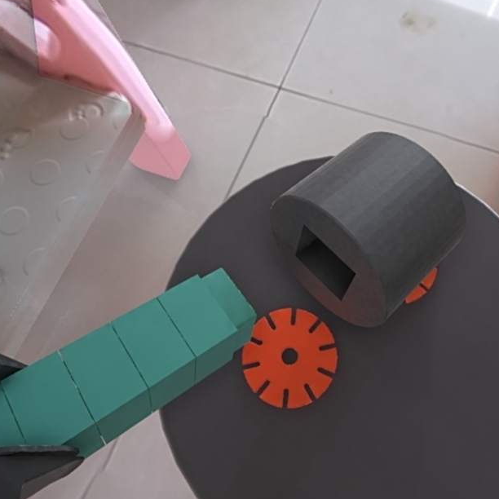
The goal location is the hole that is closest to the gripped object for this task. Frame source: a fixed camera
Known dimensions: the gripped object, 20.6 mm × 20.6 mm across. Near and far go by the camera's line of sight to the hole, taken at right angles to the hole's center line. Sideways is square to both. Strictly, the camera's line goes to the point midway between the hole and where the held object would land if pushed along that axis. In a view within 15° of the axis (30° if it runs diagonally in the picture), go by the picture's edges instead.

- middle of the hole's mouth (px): (323, 264)
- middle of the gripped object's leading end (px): (236, 304)
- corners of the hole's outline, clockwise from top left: (303, 224), (356, 273), (341, 301), (295, 256)
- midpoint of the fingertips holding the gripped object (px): (62, 418)
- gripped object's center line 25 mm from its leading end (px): (160, 351)
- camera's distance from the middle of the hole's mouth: 14.9 cm
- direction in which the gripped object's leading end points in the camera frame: [0.75, -0.38, 0.53]
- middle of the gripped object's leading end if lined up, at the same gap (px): (260, 319)
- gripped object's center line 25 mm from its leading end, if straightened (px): (167, 362)
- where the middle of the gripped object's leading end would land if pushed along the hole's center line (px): (297, 254)
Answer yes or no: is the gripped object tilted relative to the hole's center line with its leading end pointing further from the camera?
yes
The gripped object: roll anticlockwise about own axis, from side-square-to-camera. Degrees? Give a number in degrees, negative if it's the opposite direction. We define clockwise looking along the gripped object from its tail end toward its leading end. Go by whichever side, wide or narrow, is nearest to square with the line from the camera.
21
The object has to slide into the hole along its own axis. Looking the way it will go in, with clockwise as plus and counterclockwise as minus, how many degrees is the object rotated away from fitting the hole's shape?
-3°
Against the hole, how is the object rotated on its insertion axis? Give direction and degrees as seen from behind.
Anticlockwise 3°
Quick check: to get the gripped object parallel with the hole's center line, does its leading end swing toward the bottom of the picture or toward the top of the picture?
up
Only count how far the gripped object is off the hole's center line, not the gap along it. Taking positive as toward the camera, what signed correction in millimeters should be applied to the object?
+10.4 mm
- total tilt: 9°
